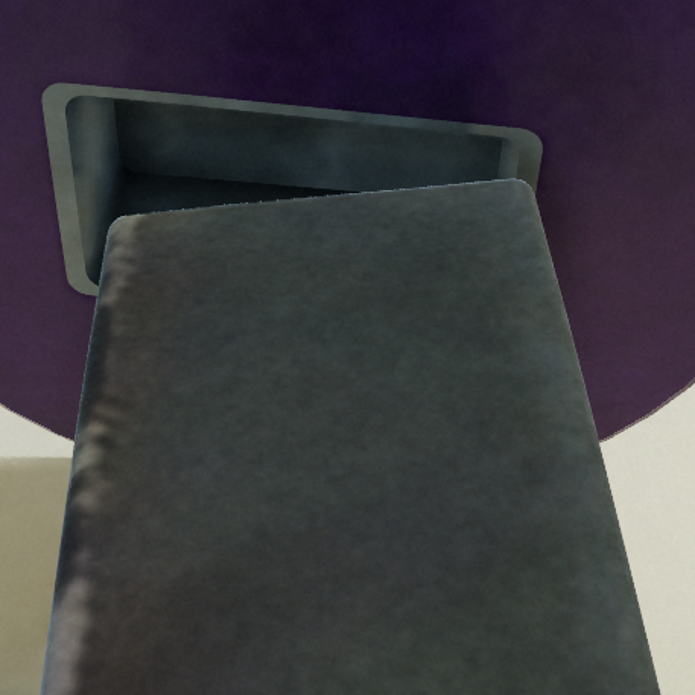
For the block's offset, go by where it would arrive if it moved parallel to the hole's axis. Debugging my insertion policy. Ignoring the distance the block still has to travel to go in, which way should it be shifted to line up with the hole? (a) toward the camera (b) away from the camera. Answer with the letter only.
b
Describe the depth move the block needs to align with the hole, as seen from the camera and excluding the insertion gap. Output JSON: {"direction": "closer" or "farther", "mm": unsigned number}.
{"direction": "farther", "mm": 2.8}
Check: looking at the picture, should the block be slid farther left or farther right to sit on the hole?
Farther left
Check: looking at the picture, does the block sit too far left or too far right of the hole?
Too far right
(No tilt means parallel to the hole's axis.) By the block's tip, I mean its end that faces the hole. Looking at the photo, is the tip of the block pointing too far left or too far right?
It's pointing too far left.
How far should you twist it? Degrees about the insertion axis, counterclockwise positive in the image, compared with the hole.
-9
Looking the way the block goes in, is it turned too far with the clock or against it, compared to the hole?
Against it
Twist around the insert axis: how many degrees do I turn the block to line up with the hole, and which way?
9°, clockwise
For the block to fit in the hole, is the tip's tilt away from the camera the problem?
Yes
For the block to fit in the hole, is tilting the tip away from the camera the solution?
No
